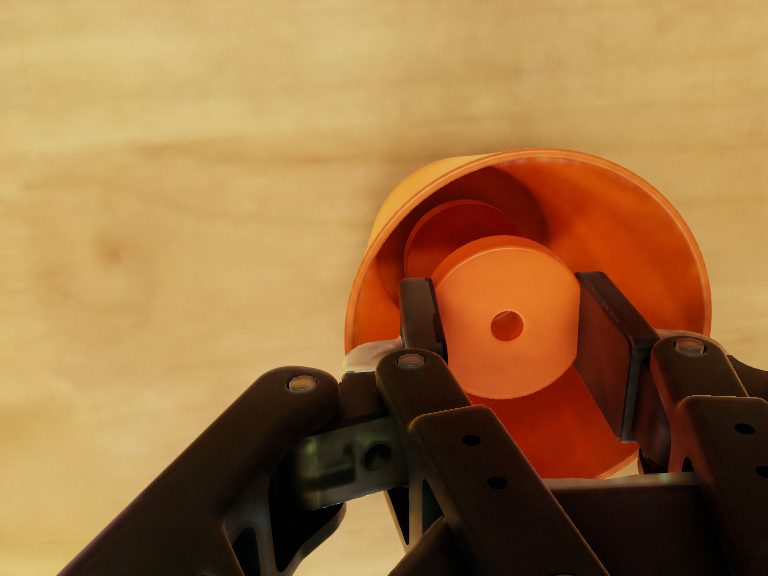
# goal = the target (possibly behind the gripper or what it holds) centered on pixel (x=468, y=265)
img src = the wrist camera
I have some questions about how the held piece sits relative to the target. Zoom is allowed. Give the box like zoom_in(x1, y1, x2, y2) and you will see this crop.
zoom_in(370, 210, 680, 520)
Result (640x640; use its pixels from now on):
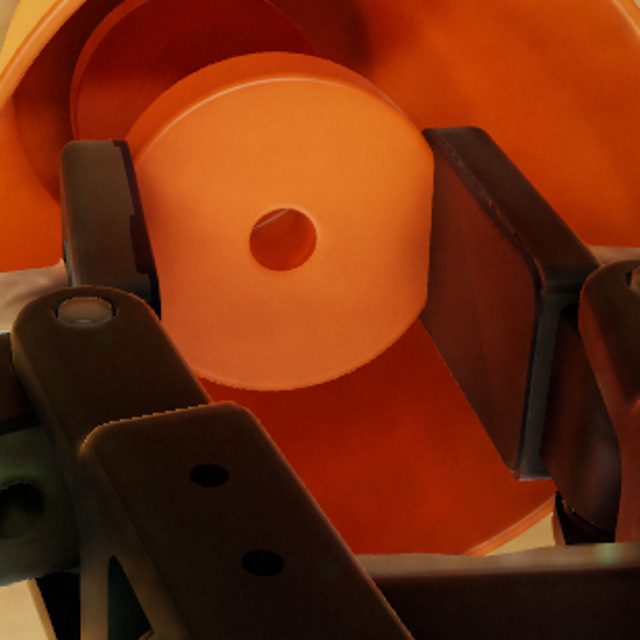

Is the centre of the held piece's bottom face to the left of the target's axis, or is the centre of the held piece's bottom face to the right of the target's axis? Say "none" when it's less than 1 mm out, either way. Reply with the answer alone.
Left

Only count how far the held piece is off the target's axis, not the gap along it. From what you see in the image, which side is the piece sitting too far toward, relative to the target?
The left

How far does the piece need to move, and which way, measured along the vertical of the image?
1.0 mm toward the bottom

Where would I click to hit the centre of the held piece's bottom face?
x=264, y=207

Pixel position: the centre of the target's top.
x=202, y=115

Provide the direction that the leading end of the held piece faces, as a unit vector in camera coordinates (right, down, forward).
[-0.04, -0.32, 0.95]

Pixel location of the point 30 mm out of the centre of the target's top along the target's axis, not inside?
x=245, y=172

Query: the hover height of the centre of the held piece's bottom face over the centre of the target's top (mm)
47.4 mm

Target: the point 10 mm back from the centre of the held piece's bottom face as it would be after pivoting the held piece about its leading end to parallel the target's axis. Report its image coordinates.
x=285, y=234

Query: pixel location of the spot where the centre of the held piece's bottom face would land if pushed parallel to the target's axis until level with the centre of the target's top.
x=192, y=108
